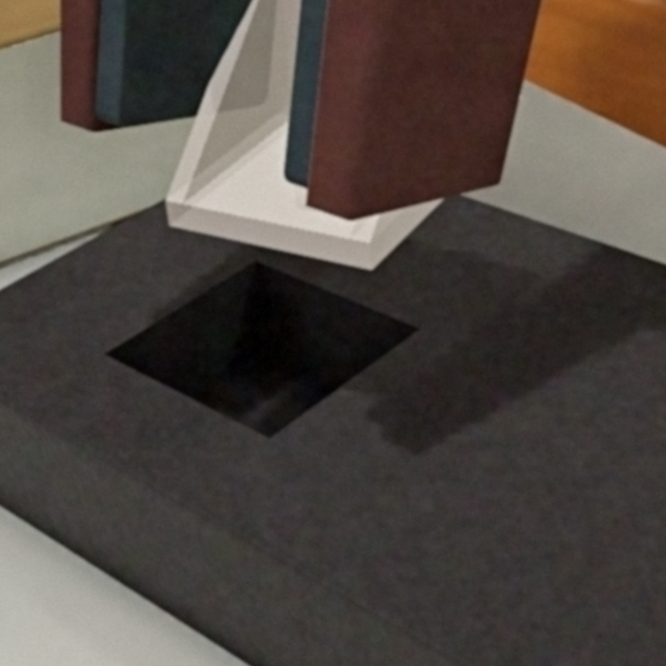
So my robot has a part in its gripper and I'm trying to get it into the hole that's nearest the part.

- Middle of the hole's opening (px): (262, 341)
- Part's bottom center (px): (329, 191)
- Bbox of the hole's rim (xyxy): [104, 260, 420, 438]
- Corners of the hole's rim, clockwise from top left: (104, 354), (255, 260), (420, 328), (269, 438)
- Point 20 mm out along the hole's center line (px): (253, 160)
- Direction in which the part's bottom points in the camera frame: [0.14, 0.84, 0.52]
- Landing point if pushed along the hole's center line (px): (331, 339)
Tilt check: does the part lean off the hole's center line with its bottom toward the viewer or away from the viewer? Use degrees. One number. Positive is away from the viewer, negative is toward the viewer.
-1
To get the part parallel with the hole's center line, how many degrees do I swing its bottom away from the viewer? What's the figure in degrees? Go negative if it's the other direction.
1
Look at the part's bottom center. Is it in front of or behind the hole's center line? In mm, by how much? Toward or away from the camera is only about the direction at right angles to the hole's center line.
0 mm
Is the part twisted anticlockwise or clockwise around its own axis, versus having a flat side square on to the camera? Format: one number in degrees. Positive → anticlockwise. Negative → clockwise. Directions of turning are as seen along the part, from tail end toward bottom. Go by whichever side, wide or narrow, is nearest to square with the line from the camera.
-33
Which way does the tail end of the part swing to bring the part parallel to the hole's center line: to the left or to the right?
Right
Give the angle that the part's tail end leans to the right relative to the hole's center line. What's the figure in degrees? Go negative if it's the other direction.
-4
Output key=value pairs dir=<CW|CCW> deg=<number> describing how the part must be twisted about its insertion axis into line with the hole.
dir=CW deg=9
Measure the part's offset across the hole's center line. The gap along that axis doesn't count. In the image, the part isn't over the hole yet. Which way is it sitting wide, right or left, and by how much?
Right, 7 mm
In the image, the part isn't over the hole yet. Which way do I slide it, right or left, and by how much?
Left, 7 mm
